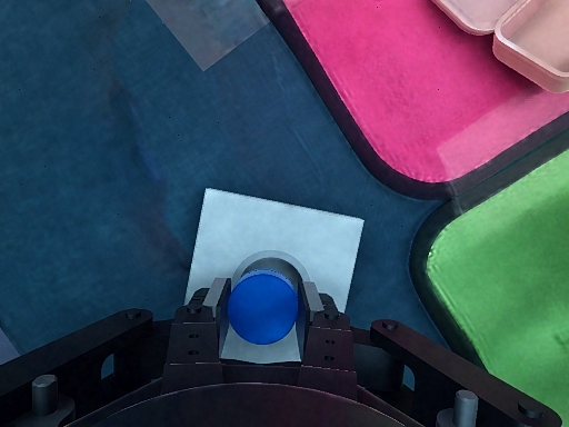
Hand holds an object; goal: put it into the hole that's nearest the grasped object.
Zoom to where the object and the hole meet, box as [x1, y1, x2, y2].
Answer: [200, 220, 340, 360]
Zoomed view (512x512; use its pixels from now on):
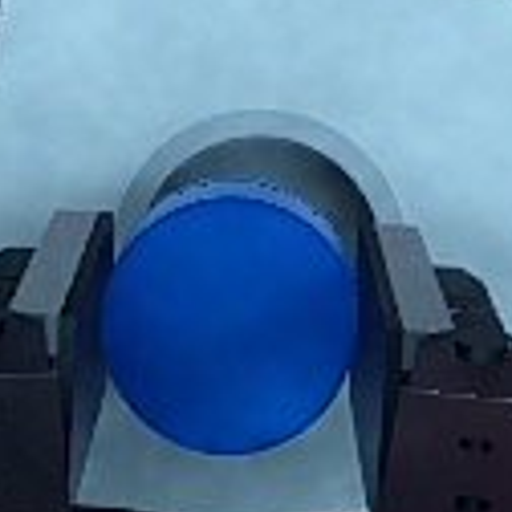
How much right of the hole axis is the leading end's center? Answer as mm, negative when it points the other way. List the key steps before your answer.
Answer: Leading end at (232, 299), hole at (259, 256)
Gap along the axis ≈ 20.5 mm
Pushed straight in, it lands at (236, 257)
Its miss has a component of 22.6 px left
Scale that way ≈ 7.42 px/mm
Offset = 22.6 / 7.42 = 3.0 mm
Answer: -3.0
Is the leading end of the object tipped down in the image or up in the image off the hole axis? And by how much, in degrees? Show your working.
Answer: Leading end at (232, 299)
10 mm back along its center line: (231, 316)
If it were straight, that would be at (230, 323)
The difference has a component of 7.6 px up in the image
At about 8.51 px/mm, that's 7.6 / 8.51 = 0.9 mm
Its rear end leans asin(0.9 / 10) = 5° that way, so its leading end points down in the image
Answer: down, 5°
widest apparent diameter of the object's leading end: 247 px
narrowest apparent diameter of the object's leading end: 243 px
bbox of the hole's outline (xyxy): [138, 135, 381, 375]
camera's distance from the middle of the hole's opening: 21.3 cm
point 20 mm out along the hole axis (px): (257, 297)
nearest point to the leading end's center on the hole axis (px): (257, 298)
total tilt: 5°
